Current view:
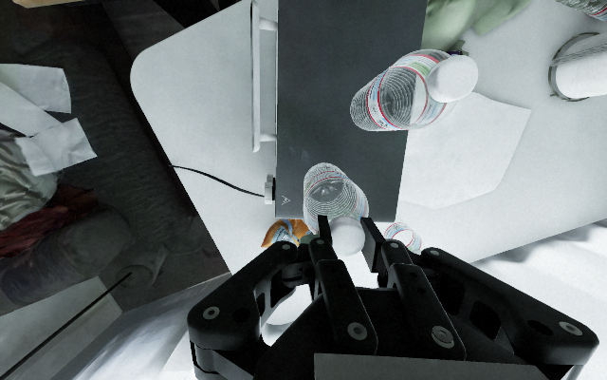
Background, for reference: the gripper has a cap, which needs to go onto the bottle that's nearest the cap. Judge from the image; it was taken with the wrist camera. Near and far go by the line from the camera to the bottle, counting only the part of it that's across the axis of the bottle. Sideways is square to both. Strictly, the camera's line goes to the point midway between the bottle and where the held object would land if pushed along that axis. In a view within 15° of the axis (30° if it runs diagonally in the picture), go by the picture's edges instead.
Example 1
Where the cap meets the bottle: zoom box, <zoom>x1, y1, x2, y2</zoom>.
<zoom>300, 180, 400, 280</zoom>
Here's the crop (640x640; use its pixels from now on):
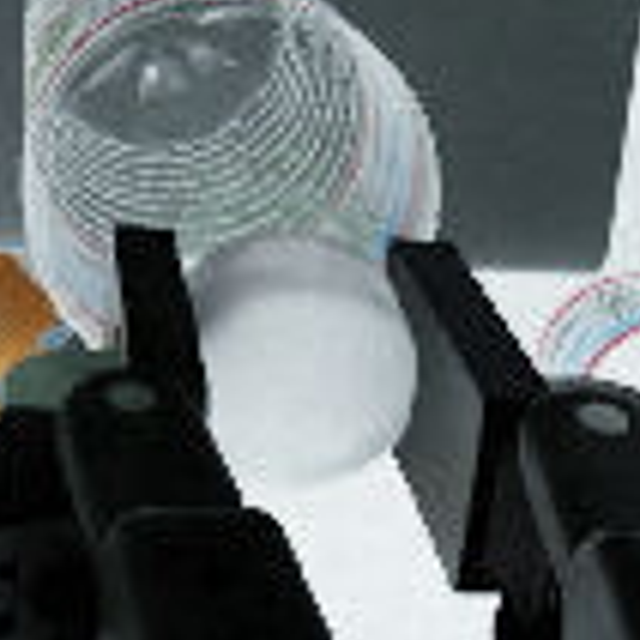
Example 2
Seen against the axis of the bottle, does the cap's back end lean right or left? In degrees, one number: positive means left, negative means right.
3.5
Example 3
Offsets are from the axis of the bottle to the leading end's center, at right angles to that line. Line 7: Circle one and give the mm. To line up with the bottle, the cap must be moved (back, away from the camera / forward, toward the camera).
Back, away from the camera, 3.5 mm
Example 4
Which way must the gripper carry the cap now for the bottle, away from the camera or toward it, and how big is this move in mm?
Away from the camera, 3.5 mm.
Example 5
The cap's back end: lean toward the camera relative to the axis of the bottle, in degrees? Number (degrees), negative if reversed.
-9.2
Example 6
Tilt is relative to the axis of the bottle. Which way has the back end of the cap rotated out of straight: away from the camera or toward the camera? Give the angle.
Away from the camera, 9.2°
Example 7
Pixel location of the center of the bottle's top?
(266, 289)
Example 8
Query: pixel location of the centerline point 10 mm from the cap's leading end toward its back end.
(294, 388)
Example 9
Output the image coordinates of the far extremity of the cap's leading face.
(316, 426)
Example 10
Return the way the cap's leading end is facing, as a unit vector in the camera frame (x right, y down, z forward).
[0.01, -0.40, 0.92]
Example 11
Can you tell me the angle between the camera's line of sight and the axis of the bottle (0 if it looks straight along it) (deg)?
24.2 deg
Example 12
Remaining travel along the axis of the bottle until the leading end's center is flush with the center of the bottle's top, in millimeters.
20.4 mm
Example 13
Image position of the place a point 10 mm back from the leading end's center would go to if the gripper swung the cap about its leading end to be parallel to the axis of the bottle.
(295, 374)
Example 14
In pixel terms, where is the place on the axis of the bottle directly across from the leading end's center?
(293, 360)
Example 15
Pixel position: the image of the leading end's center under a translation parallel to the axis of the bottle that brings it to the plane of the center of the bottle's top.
(253, 266)
